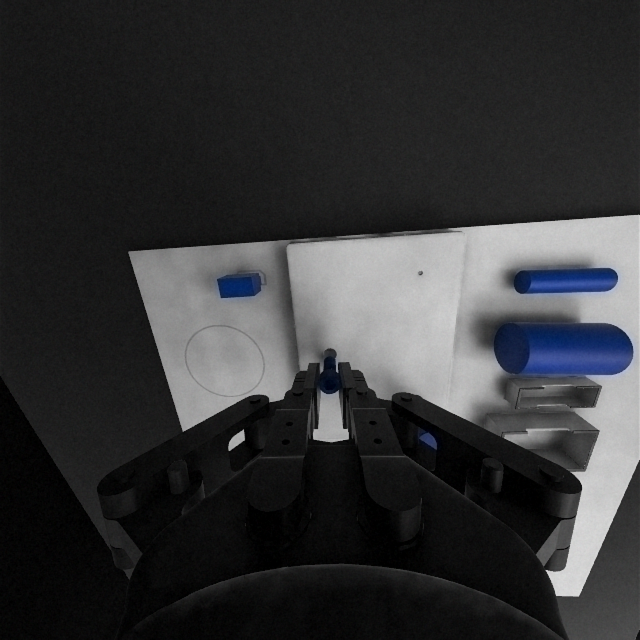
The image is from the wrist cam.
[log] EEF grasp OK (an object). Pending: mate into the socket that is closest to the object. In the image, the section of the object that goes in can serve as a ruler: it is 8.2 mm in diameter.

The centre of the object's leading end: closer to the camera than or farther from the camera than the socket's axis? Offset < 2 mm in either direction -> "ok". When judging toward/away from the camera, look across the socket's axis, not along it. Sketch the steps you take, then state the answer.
Leading end at (329, 361), socket at (330, 354)
Gap along the axis ≈ 2.0 mm
Pushed straight in, it lands at (329, 359)
Its miss has a component of 5.6 px farther from the camera
Scale that way ≈ 1.28 px/mm
Offset = 5.6 / 1.28 = 4.4 mm
Answer: farther
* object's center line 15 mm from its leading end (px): (329, 373)
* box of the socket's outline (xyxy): [323, 348, 336, 360]
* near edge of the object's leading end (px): (329, 356)
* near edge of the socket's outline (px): (330, 348)
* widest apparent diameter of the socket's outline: 13 px
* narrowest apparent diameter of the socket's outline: 12 px
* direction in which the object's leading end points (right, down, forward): [0.05, -0.36, 0.93]
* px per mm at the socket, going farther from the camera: 1.3
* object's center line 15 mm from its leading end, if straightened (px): (329, 372)
